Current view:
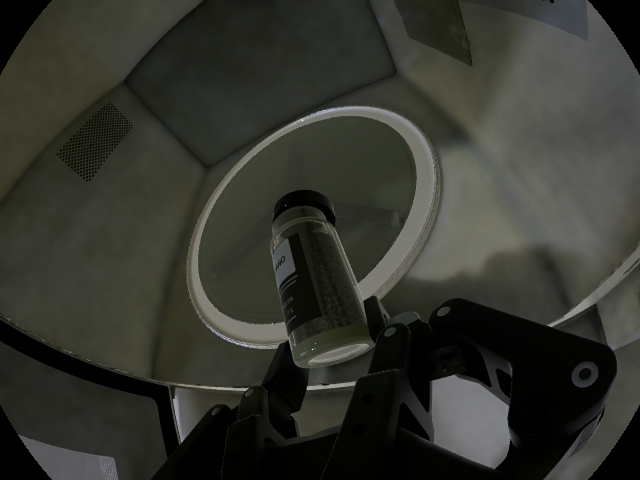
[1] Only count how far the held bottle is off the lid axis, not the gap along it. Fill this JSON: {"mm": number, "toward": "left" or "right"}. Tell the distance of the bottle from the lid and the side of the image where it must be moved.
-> {"mm": 3, "toward": "right"}
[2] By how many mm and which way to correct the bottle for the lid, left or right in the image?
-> 3 mm right
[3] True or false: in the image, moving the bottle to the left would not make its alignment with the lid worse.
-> False
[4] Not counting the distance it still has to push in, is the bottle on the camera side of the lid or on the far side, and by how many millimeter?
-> On the camera side, 3 mm.
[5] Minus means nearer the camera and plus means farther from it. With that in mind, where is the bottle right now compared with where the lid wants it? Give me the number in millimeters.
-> -3 mm
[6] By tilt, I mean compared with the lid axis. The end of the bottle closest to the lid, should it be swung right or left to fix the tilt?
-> It should be swung right.
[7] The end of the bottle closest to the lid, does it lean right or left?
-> It leans left.
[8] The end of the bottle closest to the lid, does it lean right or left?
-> It leans left.
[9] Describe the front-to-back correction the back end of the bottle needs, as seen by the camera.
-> Leaning away from the camera
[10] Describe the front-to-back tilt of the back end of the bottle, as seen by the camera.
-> Leaning toward the camera
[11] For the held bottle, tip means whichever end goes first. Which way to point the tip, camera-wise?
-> Toward the camera.
